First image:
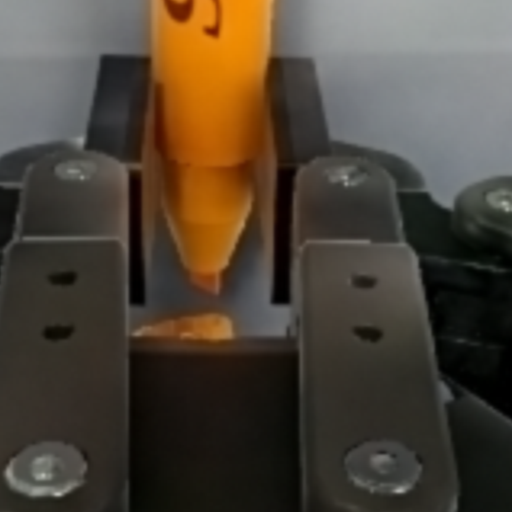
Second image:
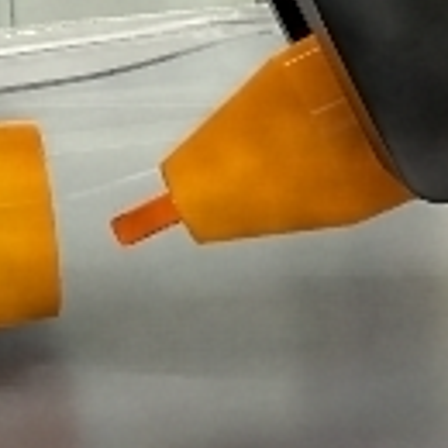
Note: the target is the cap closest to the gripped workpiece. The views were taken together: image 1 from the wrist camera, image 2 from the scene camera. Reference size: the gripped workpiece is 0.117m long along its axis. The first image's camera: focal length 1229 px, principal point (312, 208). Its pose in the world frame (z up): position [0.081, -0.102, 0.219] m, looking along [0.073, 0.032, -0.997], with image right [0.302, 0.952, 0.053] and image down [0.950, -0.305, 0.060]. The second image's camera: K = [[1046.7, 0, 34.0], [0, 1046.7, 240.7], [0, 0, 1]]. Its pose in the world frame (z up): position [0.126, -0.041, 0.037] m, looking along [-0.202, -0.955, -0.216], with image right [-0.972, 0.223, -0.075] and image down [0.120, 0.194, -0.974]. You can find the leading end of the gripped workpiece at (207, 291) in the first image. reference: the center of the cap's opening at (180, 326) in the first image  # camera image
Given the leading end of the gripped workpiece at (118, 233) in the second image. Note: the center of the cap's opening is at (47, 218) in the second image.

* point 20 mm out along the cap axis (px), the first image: (159, 206)
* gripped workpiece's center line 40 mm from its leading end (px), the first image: (214, 60)
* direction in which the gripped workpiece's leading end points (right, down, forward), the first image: [-0.06, 0.89, 0.44]
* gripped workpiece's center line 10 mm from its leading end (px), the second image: (238, 176)
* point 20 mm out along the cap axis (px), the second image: (287, 188)
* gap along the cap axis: 4.9 mm
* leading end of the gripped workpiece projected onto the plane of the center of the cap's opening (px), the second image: (54, 241)
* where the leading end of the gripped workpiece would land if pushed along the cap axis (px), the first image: (213, 320)

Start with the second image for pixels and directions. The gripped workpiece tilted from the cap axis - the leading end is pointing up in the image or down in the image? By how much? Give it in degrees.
down, 18.3 degrees

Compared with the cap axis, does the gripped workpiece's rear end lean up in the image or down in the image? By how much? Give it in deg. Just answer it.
up, 18.3 degrees

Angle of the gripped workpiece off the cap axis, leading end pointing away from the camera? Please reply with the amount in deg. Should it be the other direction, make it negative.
+16.1

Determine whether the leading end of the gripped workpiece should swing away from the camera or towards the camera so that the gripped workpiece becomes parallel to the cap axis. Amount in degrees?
towards, 16.1 degrees

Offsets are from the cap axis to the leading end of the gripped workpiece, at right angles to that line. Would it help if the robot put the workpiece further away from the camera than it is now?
Yes

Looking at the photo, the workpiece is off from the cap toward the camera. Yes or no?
Yes

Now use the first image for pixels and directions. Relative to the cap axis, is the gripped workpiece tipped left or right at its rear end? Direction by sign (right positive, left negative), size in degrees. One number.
+9.6
